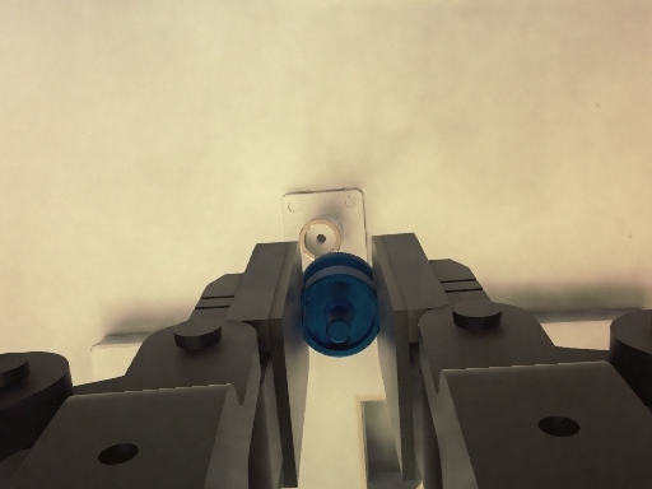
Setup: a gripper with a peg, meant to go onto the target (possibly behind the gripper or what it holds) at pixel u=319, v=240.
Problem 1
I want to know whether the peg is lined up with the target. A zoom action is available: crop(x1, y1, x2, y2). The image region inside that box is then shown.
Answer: crop(220, 160, 450, 390)
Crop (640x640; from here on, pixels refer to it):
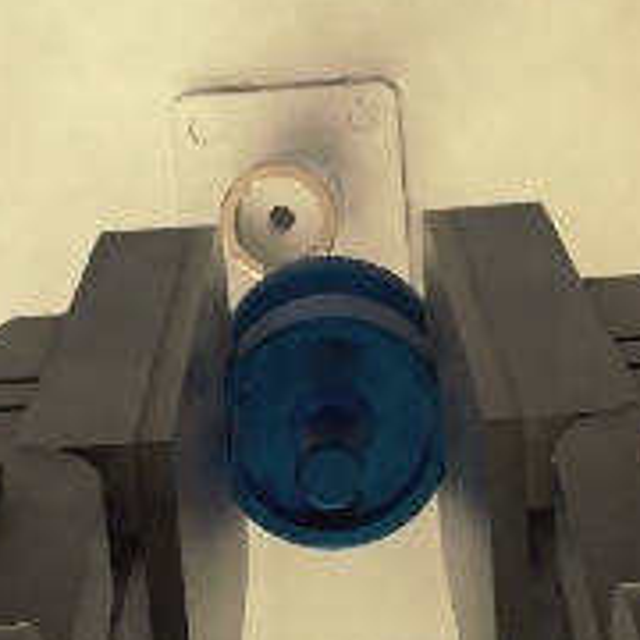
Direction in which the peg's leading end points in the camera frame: [0.02, -0.21, 0.98]
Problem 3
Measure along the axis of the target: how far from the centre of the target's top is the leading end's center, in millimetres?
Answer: Hard to tell when looking along the axis: about 9 to 24 mm. A look from the side would help.
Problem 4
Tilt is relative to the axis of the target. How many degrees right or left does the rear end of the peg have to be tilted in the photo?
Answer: 4° left.
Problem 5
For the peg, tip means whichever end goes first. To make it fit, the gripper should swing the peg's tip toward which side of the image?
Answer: Right
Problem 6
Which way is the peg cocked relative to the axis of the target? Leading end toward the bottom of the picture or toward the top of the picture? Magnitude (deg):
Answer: Up, 7°
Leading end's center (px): (333, 361)
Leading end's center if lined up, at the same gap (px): (258, 240)
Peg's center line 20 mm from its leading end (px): (333, 463)
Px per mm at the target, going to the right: 14.6
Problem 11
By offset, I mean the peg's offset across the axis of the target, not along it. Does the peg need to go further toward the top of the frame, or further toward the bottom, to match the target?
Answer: Further toward the top
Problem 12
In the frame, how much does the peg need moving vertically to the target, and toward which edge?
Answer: 7.5 mm, toward the top edge
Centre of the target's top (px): (277, 222)
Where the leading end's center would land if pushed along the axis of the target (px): (344, 332)
